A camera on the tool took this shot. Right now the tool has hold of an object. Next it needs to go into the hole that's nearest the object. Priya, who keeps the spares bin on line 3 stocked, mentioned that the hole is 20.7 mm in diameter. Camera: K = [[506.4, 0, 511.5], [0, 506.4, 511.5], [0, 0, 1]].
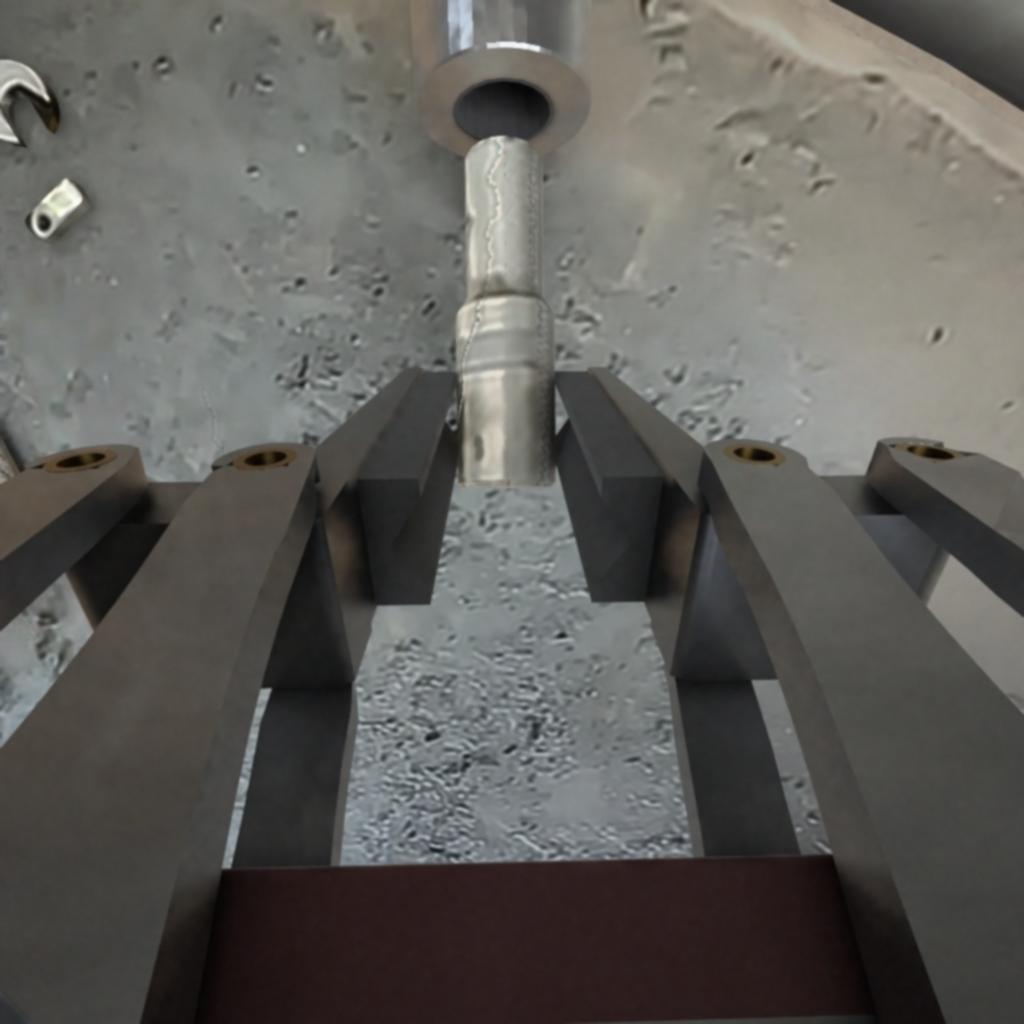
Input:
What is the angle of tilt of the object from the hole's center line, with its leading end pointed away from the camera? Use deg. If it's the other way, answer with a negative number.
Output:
6
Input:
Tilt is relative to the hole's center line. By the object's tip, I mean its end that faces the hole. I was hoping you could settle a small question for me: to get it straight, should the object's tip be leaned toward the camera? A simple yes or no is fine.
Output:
Yes
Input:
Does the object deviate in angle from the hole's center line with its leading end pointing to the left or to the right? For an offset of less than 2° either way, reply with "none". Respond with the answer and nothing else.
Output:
none
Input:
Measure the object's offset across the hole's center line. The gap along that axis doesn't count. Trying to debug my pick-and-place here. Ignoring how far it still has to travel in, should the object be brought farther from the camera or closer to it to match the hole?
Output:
Closer
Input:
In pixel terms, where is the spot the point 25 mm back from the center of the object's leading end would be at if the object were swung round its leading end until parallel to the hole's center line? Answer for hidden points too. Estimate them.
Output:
(506, 275)
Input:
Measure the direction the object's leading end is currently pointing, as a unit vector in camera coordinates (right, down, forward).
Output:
[-0.01, -1.00, -0.02]
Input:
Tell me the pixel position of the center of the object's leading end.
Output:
(503, 162)
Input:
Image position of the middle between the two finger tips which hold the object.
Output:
(506, 413)
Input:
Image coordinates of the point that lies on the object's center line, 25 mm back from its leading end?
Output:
(504, 271)
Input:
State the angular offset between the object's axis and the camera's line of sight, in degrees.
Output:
57
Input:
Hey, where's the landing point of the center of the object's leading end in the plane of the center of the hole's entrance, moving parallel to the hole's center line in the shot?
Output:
(502, 121)
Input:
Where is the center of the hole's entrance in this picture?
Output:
(503, 114)
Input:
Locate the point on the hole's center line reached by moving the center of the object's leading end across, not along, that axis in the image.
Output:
(504, 156)
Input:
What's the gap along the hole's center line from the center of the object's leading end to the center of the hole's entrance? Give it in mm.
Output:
8.7 mm
